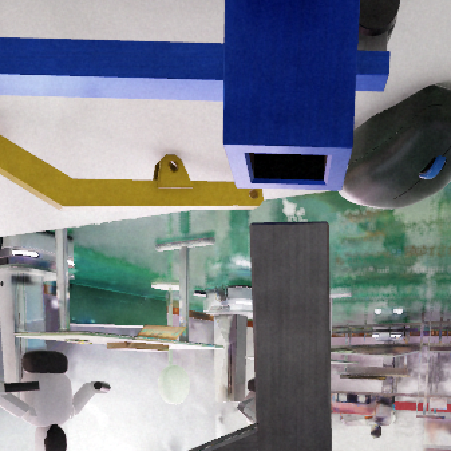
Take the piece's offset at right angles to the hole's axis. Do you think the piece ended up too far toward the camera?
Yes
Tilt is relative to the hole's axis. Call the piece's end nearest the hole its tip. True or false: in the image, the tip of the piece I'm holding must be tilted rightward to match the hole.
True
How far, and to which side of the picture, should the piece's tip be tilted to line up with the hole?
3.3° to the right
